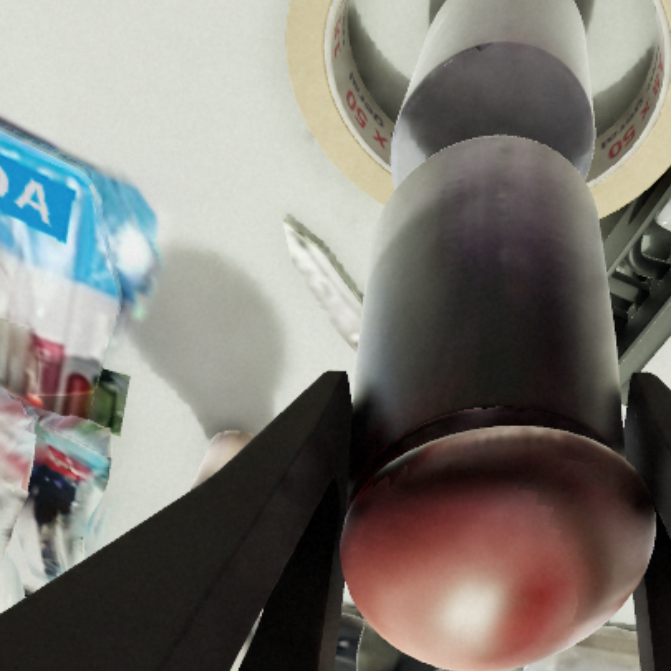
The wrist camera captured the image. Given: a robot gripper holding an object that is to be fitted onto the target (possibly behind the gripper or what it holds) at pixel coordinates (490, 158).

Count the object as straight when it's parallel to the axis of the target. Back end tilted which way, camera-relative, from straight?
Toward the camera.

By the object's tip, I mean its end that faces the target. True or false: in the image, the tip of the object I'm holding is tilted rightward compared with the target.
False

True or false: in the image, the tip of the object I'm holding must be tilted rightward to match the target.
True

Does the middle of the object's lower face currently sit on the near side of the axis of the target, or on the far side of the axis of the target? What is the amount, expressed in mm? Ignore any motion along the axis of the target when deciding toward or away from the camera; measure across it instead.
6 mm to the far side
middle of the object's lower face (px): (482, 259)
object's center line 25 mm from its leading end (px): (483, 350)
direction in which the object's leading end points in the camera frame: [0.00, -0.56, 0.83]
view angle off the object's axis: 34°
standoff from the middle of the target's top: 24 mm
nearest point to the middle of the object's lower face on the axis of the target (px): (481, 229)
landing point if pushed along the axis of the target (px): (491, 186)
